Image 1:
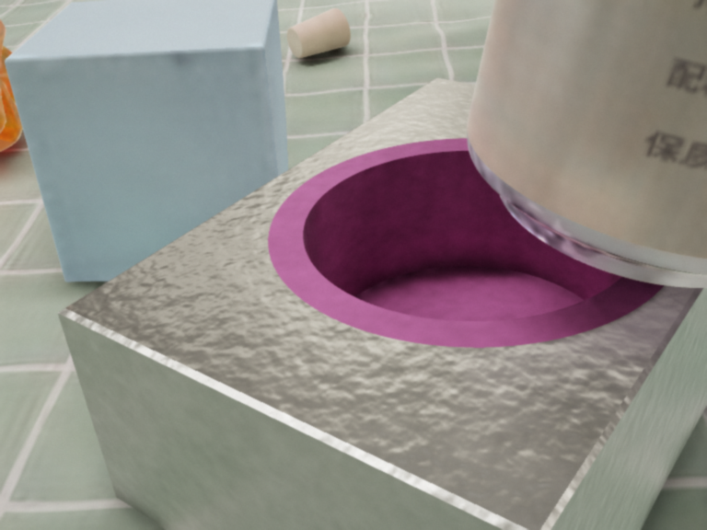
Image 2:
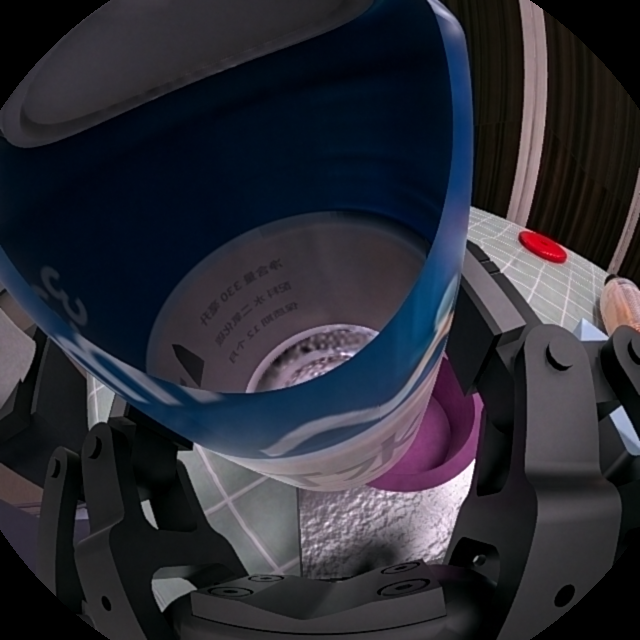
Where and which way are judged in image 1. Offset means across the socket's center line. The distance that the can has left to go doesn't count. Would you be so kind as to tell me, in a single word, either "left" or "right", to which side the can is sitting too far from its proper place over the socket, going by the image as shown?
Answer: right
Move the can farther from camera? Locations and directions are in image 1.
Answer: Yes
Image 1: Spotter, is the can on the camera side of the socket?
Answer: Yes
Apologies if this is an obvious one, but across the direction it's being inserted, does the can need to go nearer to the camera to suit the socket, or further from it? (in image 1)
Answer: further
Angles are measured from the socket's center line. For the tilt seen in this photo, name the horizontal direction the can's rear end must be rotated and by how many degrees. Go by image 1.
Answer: Left, 11°
